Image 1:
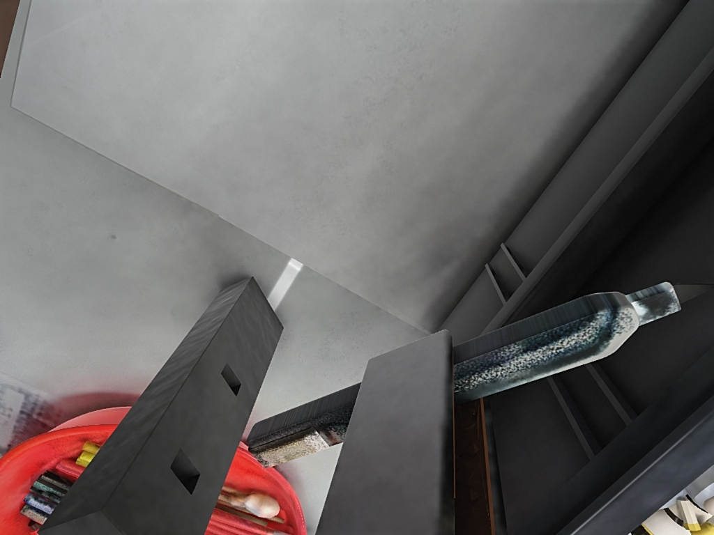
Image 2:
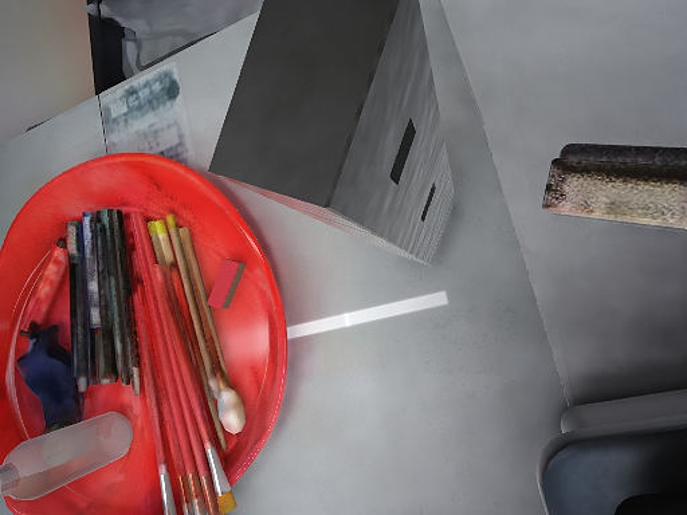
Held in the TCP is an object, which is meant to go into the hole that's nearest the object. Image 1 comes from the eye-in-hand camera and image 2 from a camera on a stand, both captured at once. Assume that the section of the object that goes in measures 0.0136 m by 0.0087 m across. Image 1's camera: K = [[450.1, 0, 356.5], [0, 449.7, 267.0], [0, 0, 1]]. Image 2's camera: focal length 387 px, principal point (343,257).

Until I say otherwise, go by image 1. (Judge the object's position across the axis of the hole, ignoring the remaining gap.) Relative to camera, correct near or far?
Far
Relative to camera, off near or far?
Near
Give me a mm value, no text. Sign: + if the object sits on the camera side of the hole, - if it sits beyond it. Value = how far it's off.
2.1
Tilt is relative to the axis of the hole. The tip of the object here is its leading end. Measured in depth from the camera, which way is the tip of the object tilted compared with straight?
Away from the camera
